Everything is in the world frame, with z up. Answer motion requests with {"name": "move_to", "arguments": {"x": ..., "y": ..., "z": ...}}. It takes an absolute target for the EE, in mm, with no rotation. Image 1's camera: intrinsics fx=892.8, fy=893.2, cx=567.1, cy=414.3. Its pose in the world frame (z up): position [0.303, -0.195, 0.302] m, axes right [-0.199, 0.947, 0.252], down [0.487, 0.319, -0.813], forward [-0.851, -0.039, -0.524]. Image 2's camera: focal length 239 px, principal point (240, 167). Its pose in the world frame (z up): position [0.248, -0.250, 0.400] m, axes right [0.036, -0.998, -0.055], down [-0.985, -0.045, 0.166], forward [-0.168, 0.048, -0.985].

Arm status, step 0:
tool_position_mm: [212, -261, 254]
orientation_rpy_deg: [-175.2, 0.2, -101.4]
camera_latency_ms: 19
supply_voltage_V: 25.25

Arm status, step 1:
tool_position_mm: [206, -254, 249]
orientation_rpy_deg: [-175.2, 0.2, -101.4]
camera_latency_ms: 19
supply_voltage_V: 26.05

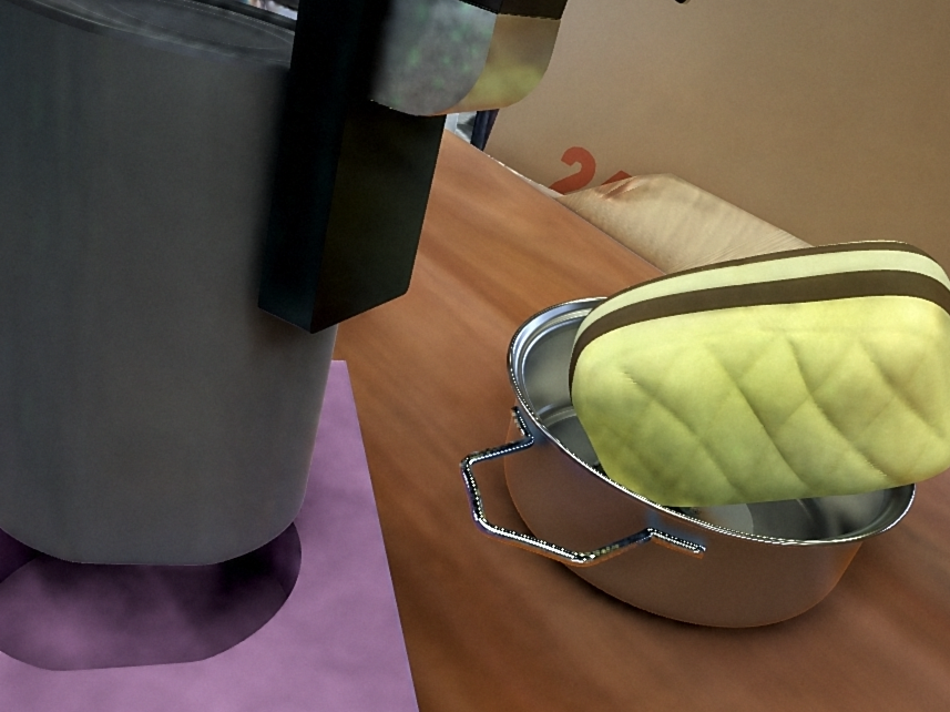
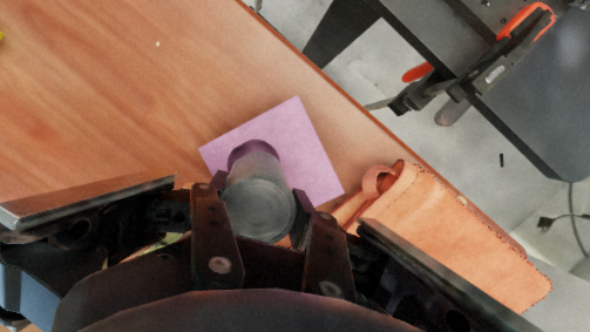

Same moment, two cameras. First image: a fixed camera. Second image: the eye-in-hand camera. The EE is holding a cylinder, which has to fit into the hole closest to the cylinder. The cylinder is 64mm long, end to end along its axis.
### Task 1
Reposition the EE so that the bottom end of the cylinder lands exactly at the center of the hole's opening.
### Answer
{"name": "move_to", "arguments": {"x": 213, "y": -251, "z": 242}}

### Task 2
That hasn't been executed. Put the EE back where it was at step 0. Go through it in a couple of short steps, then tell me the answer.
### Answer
Now at [206, -254, 249]
Move by [6, -7, 5]
x: 206 + 6 = 212
y: -254 - 7 = -261
z: 249 + 5 = 254
Final answer: {"name": "move_to", "arguments": {"x": 212, "y": -261, "z": 254}}
